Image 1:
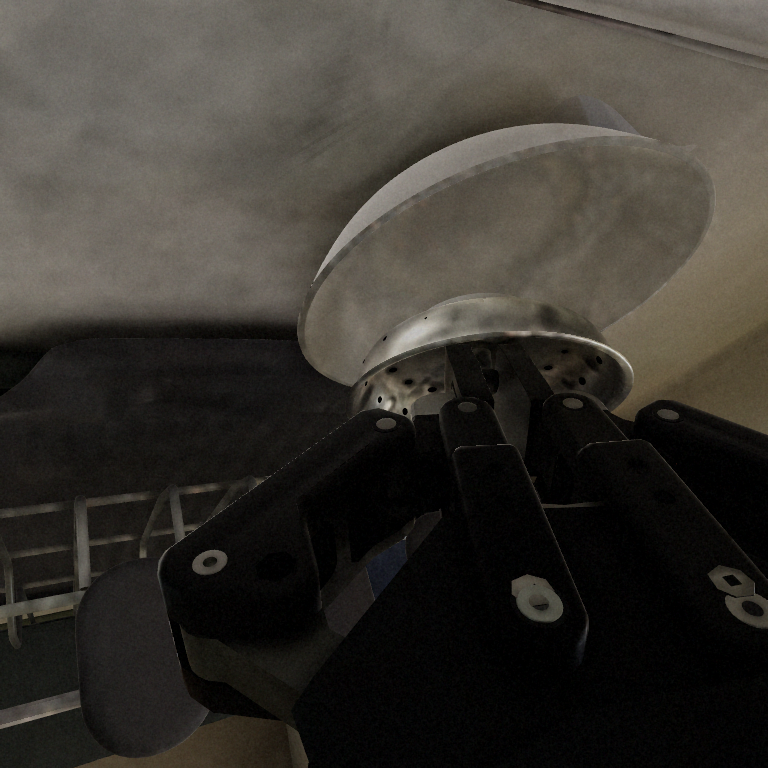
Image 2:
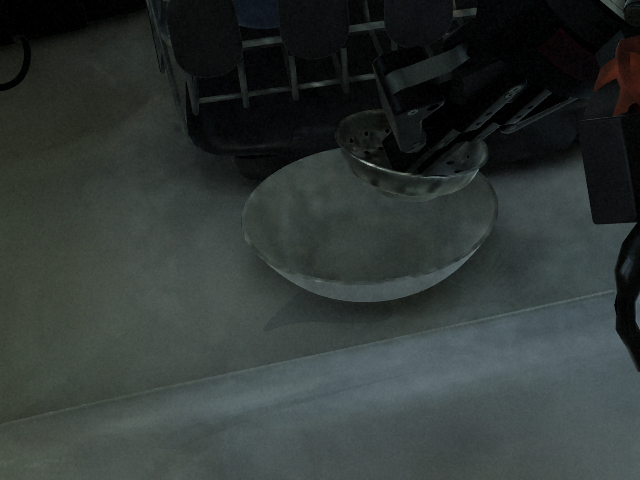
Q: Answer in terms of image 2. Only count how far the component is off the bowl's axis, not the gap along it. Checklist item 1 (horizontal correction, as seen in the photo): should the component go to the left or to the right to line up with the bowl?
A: Left
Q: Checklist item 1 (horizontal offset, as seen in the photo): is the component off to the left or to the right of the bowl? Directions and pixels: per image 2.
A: Right
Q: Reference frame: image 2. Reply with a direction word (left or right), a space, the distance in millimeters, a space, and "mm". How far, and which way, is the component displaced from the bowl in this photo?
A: right 20 mm
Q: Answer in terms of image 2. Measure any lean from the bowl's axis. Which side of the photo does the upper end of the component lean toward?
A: The right.
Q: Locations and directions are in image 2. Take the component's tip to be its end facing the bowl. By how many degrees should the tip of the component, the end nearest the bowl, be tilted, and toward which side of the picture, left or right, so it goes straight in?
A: 12° to the right
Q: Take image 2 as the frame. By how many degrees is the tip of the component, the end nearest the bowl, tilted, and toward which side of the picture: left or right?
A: 12° to the left
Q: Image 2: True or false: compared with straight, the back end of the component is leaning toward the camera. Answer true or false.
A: false
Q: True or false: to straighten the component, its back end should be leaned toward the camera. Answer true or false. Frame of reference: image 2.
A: true
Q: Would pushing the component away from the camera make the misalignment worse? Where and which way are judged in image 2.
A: No
